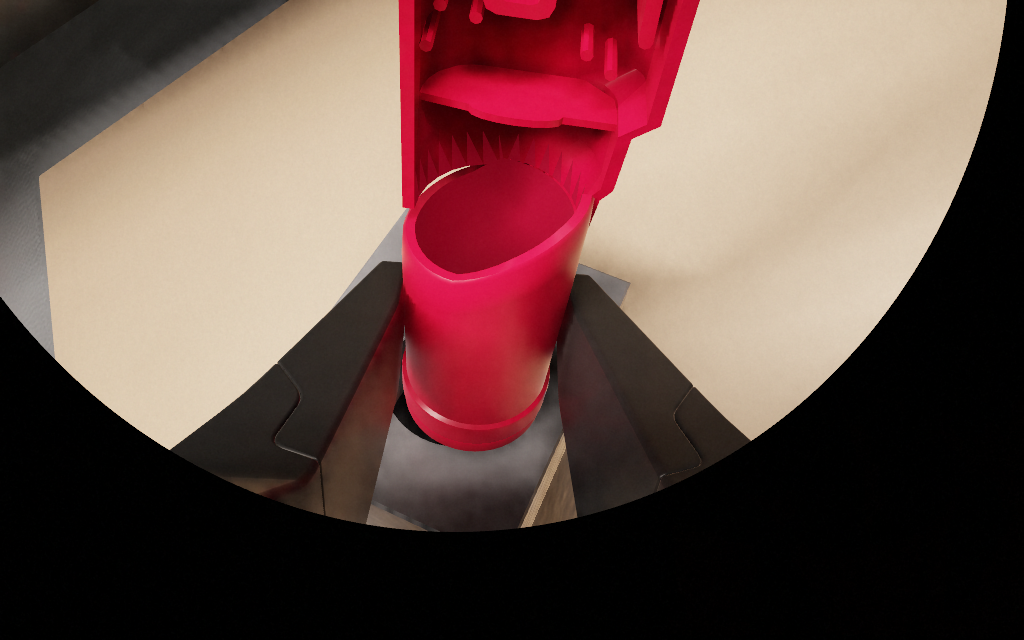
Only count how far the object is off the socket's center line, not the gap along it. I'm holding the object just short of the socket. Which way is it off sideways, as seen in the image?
Right.
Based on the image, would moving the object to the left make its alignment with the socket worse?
No
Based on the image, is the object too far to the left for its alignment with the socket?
No
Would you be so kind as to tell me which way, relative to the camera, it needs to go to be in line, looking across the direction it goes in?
Away from the camera
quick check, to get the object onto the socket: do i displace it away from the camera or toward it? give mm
away from the camera, 3 mm
